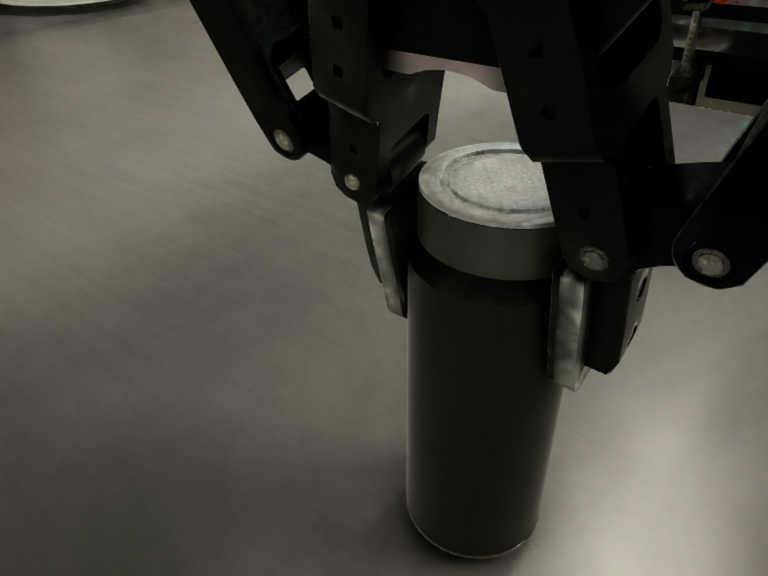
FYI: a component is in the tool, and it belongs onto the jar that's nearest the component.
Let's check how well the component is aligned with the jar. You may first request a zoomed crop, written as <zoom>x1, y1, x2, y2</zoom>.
<zoom>350, 80, 670, 400</zoom>
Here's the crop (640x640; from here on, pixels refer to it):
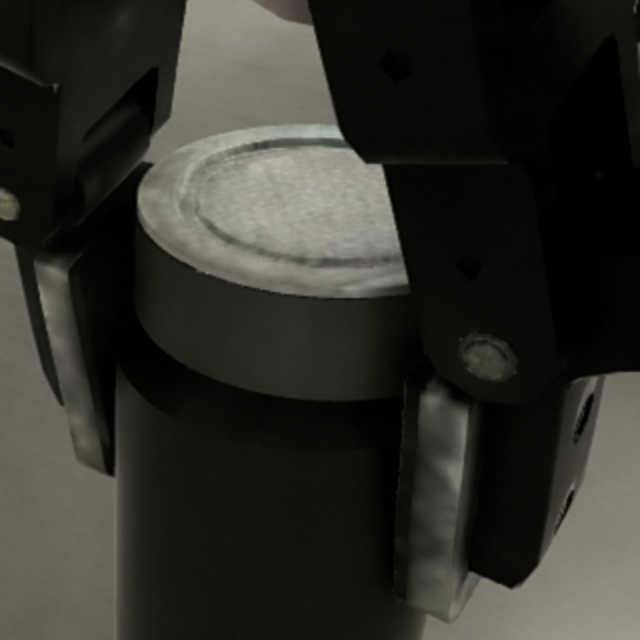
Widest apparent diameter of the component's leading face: 362 px
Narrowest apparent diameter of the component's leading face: 179 px
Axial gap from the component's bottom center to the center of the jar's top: 5 mm
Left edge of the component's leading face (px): (136, 286)
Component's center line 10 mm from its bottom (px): (321, 220)
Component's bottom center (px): (313, 300)

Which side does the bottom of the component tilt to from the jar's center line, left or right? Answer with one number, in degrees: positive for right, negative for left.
0

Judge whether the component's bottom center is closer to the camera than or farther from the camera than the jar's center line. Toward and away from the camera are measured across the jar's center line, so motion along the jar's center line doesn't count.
Farther

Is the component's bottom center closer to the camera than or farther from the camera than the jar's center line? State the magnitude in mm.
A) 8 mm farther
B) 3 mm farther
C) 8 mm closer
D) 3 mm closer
B
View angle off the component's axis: 60°
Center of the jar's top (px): (292, 346)

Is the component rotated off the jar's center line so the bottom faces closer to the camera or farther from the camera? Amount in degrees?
1° farther
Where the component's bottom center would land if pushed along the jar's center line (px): (309, 334)
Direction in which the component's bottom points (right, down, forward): [0.02, 0.82, 0.57]
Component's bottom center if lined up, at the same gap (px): (296, 311)
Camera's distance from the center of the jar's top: 14.6 cm
